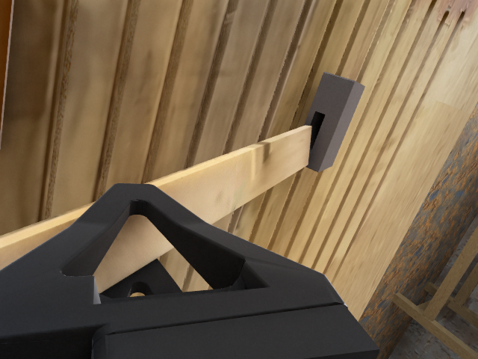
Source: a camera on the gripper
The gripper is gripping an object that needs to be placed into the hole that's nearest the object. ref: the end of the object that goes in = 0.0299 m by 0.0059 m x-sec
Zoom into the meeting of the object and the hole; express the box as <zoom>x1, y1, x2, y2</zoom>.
<zoom>220, 70, 340, 190</zoom>
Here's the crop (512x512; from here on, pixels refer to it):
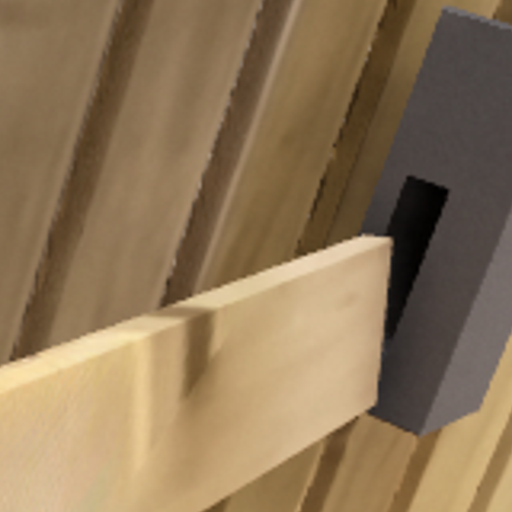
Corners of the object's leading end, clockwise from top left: (361, 234), (392, 238), (377, 404), (347, 399)
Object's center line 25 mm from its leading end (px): (310, 350)
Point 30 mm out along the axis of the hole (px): (339, 274)
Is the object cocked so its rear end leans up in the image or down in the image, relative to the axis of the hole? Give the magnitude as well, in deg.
7° down
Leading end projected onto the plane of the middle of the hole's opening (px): (376, 319)
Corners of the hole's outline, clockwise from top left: (407, 174), (450, 189), (383, 361), (343, 344)
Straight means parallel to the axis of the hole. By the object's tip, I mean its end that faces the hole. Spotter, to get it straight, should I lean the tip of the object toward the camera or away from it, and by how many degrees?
Away from the camera, 6°
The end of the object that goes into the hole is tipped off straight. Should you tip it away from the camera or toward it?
away
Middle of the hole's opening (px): (395, 269)
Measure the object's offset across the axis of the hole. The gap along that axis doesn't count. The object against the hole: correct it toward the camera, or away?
toward the camera
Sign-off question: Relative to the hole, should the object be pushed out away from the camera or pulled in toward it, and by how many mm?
In toward the camera, 4.5 mm
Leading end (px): (369, 320)
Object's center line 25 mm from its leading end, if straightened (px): (321, 330)
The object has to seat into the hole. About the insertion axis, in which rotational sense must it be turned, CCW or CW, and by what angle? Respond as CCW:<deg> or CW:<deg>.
CW:14
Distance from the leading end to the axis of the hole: 0.0095 m
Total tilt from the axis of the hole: 9°
